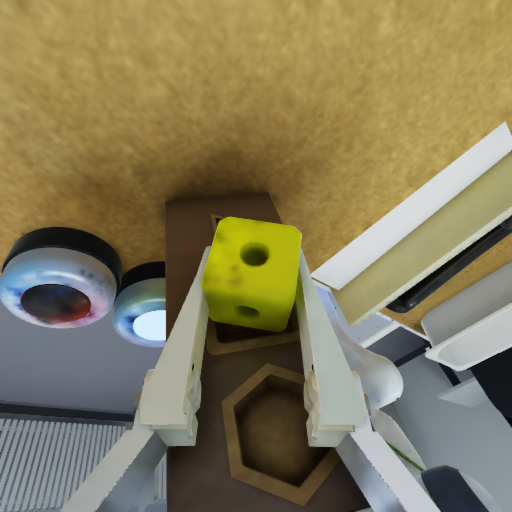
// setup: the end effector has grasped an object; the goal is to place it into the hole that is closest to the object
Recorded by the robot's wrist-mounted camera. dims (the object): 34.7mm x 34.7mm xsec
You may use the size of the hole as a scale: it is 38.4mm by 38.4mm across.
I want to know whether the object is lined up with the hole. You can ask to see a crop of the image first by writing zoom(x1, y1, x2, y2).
zoom(170, 180, 350, 360)
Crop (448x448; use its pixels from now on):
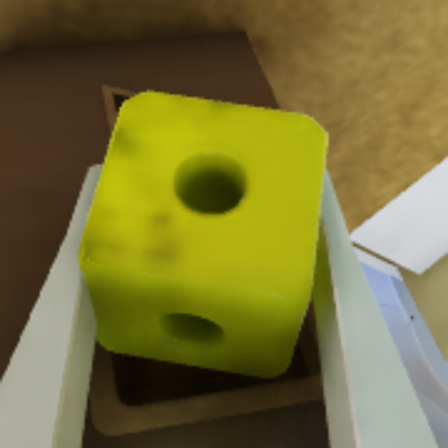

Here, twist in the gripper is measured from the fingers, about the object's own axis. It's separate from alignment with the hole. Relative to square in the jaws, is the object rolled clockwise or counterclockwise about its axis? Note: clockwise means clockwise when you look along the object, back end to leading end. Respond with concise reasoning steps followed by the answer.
Across its leading end, its midline runs from [117, 269] to [293, 297]
Square in the fingers, that would run from [115, 281] to [294, 285]
So it's rolled about 9° clockwise
=> Clockwise

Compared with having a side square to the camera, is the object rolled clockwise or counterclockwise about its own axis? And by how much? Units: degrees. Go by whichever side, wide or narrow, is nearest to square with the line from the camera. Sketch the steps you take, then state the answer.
Across its leading end, its midline runs from [117, 269] to [293, 297]
Square to the camera, that would run from [115, 278] to [294, 288]
So it's rolled about 7° clockwise
=> Clockwise, 7°

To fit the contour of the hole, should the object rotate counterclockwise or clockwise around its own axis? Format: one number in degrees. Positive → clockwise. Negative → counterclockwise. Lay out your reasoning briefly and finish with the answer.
Across its leading end, its midline runs from [117, 269] to [293, 297]
Matched to the hole, that would run from [115, 298] to [291, 268]
So it's rolled about 21° clockwise
=> -21

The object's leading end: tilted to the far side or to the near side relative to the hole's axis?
Far side

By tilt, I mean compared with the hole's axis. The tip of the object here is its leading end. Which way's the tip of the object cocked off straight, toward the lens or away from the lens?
Away
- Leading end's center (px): [205, 283]
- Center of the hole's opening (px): [204, 306]
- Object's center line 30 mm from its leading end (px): [209, 198]
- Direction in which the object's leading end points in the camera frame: [-0.03, 0.55, 0.83]
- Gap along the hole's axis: 6.9 mm
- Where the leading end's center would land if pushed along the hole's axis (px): [203, 305]
